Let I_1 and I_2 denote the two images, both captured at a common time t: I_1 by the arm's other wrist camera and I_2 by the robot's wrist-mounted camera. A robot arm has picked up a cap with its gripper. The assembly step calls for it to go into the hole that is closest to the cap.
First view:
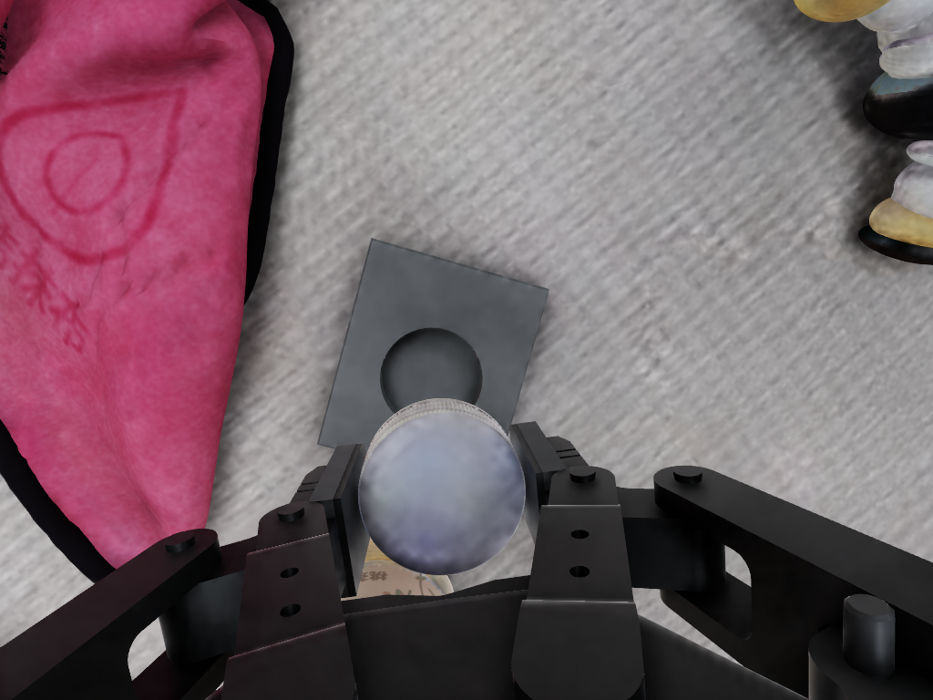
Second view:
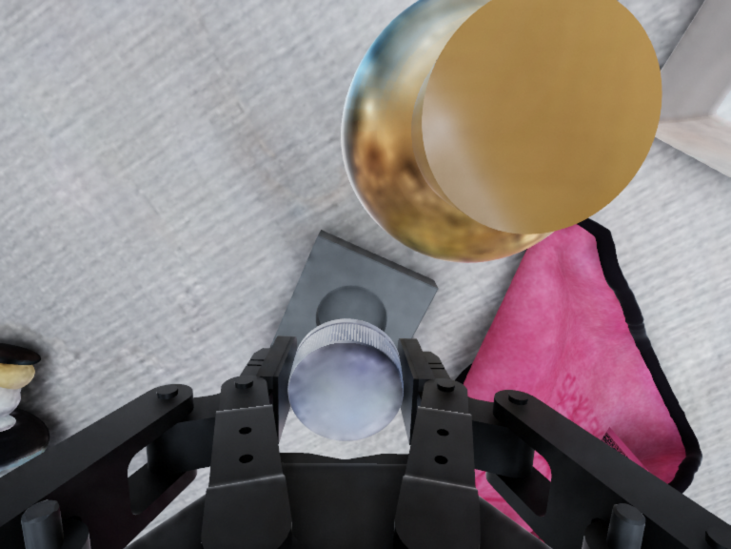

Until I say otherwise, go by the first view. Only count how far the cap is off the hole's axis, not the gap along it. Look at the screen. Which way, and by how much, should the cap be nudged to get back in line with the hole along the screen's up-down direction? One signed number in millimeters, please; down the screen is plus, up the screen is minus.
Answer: -14.2 mm
